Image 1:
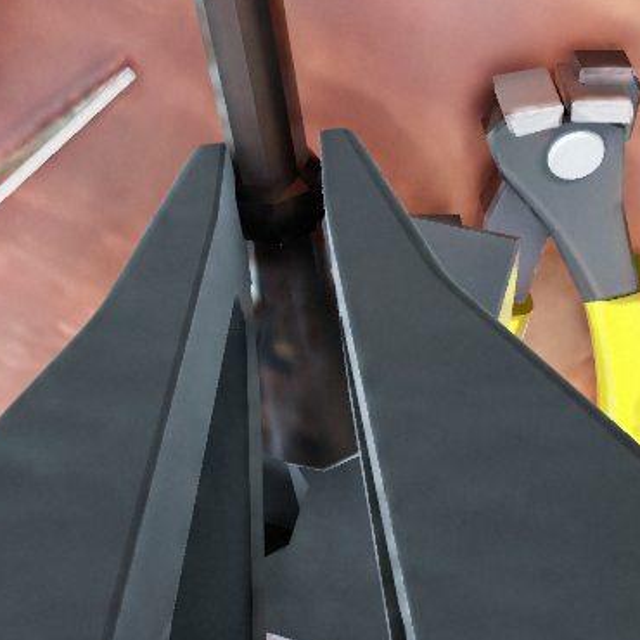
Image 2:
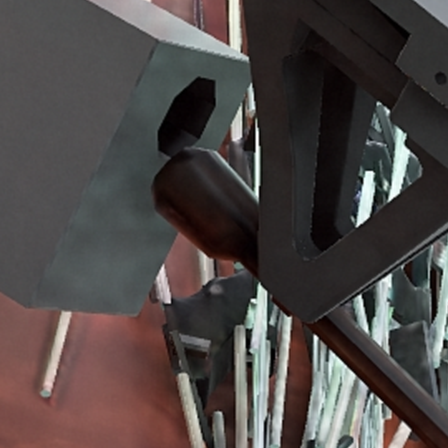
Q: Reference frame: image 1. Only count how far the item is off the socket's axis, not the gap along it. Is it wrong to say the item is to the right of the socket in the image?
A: No
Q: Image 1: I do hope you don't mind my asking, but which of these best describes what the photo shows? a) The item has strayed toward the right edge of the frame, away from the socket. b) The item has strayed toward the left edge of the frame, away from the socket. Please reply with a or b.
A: a
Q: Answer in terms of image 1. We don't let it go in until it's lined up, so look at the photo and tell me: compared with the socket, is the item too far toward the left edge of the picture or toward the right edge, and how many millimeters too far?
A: Toward the right edge, 13.6 mm
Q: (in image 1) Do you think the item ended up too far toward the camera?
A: No
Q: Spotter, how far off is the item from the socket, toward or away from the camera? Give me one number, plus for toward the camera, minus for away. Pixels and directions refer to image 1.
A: -1.6 mm
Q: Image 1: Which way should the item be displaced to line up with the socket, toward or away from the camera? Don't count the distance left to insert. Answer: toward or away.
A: toward
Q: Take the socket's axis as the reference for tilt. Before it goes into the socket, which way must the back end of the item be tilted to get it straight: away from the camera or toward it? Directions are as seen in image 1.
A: The back end must be tilted 18° toward the camera.
